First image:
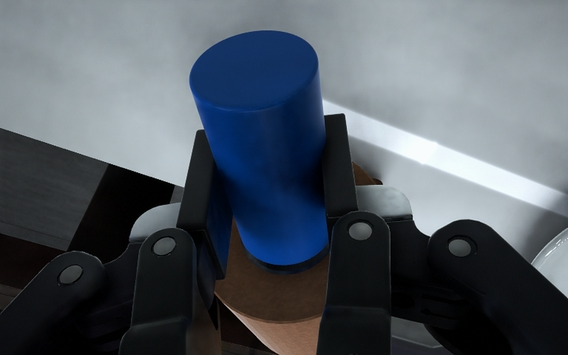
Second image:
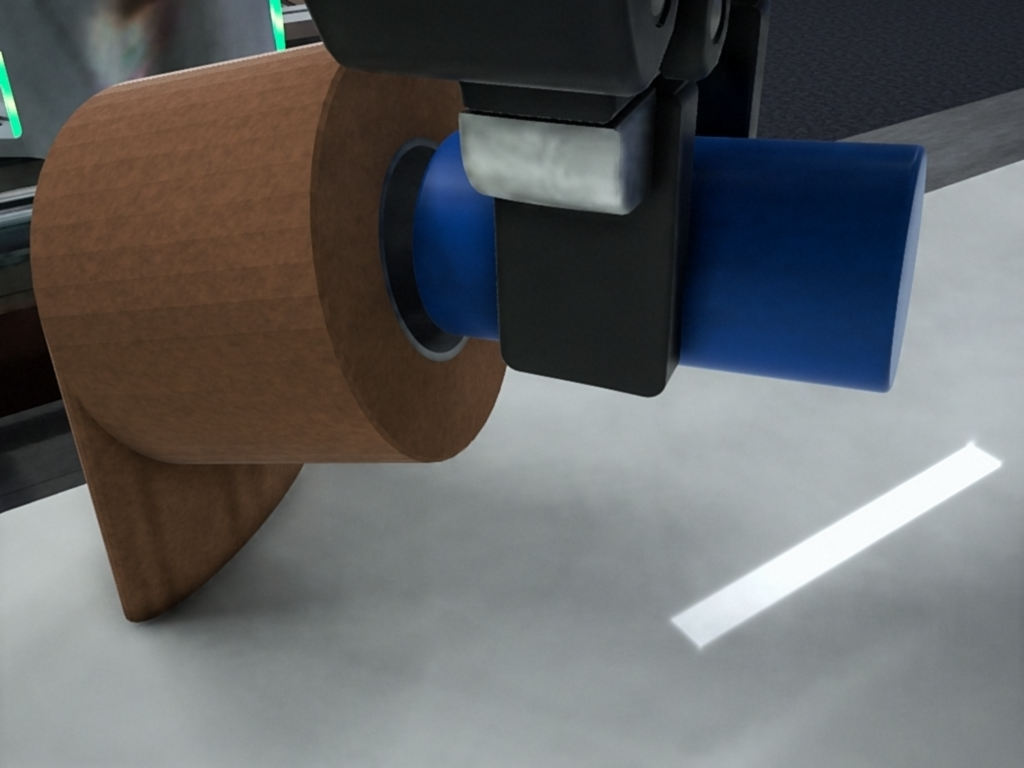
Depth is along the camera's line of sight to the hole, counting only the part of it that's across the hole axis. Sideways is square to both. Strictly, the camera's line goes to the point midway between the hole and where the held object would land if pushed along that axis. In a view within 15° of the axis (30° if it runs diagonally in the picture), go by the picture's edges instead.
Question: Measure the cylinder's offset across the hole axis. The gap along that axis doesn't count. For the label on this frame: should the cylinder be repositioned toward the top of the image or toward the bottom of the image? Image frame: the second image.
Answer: Bottom
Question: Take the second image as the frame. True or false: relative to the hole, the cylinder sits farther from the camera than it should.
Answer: False
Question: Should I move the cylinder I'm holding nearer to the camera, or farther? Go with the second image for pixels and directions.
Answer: I should move it farther.
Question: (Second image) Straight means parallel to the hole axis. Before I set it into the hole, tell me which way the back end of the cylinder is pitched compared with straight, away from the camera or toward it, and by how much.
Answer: Toward the camera by 3°
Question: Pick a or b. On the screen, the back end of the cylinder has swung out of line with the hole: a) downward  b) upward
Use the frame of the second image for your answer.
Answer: a
